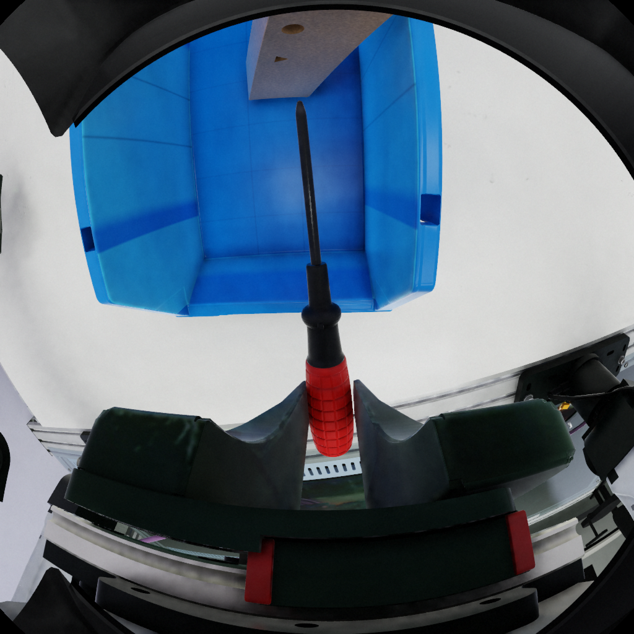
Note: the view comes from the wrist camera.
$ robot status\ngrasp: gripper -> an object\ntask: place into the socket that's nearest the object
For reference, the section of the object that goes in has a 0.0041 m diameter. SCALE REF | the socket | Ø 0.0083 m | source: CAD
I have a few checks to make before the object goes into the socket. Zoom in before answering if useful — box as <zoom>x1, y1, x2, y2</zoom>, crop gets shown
<zoom>190, 0, 390, 200</zoom>
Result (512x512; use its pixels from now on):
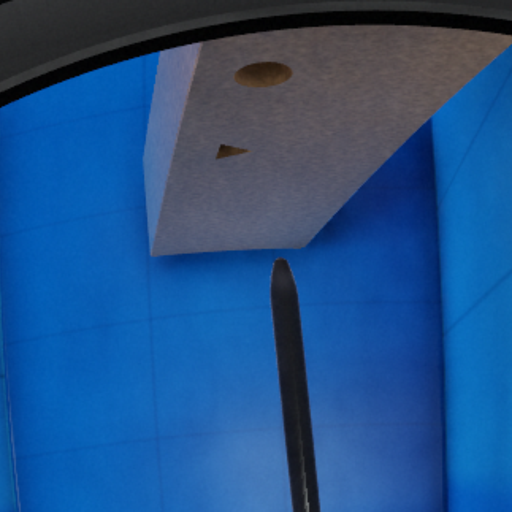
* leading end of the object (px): (280, 258)
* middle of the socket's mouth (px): (263, 75)
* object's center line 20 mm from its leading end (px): (293, 382)
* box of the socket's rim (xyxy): [233, 62, 292, 87]
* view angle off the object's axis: 71°
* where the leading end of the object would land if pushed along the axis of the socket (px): (264, 93)
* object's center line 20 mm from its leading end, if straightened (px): (291, 384)
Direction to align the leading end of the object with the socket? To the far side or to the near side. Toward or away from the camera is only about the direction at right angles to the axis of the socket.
near side
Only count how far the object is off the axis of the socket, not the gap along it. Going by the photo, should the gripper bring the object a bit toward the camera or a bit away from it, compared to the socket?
A bit toward the camera, 6.5 mm.
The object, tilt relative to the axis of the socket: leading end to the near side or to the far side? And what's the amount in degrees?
3° to the far side
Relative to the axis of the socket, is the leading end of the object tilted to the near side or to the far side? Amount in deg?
3° to the far side
